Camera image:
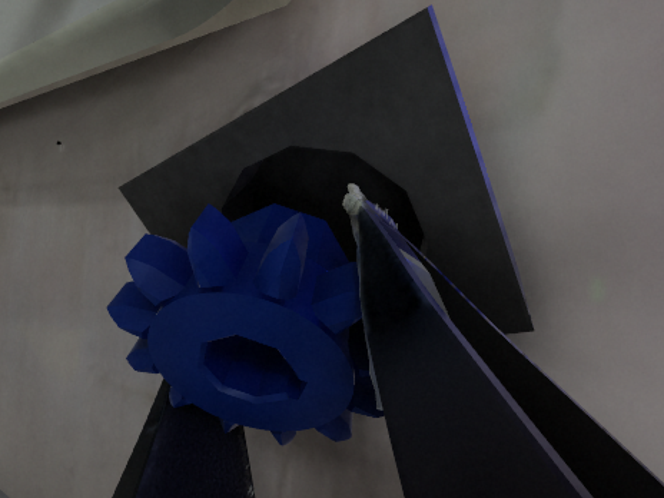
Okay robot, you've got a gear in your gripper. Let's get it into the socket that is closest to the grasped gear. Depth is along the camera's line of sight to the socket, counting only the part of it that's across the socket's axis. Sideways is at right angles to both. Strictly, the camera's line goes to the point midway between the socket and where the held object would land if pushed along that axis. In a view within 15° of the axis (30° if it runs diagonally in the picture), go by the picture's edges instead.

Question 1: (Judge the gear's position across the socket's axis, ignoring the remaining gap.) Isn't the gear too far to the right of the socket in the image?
No

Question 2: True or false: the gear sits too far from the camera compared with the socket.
True

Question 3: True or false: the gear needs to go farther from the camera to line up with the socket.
False

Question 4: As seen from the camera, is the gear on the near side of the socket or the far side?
far

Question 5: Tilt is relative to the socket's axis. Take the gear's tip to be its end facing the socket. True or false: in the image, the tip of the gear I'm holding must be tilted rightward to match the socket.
True
